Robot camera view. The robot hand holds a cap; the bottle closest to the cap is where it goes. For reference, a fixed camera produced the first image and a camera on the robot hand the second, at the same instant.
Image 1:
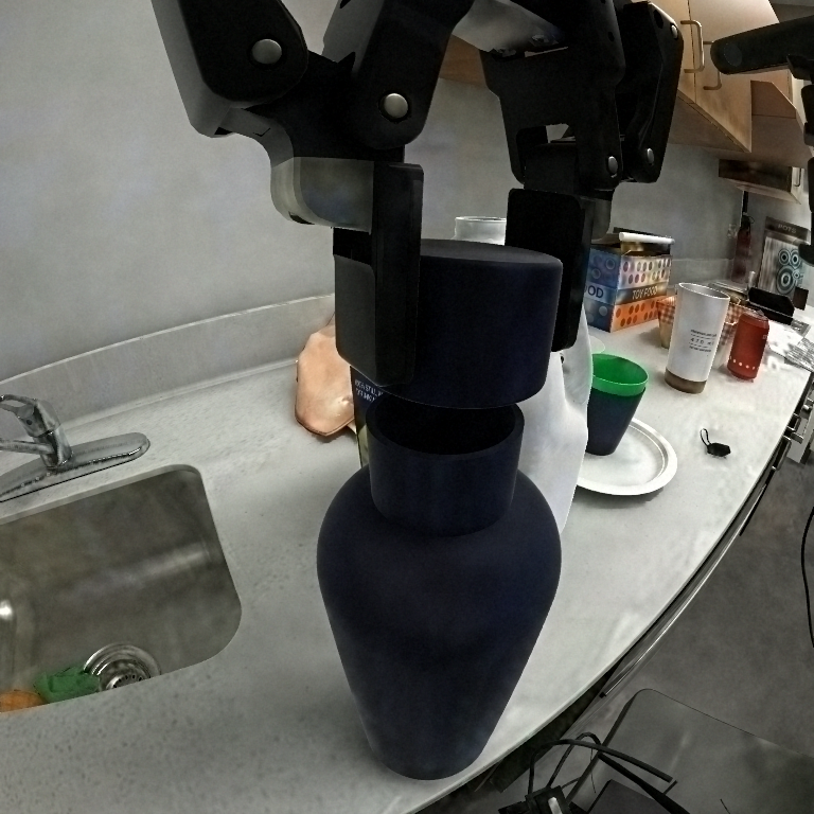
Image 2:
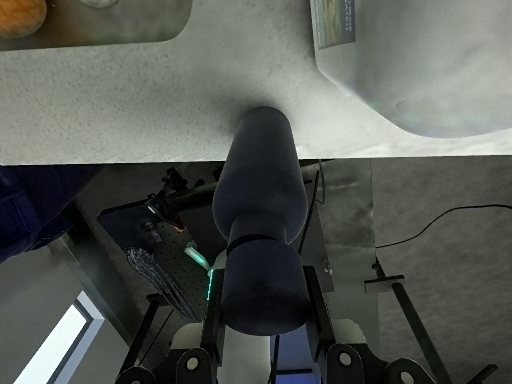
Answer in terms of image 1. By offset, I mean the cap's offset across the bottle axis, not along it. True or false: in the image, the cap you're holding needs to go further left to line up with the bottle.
True
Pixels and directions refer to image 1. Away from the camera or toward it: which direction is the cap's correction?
Toward the camera.
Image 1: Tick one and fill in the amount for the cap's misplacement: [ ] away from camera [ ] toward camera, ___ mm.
Away from camera, 5 mm
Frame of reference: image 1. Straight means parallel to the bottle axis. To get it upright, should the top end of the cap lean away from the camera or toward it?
toward
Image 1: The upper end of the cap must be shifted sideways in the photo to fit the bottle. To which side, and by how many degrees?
Left, 3°
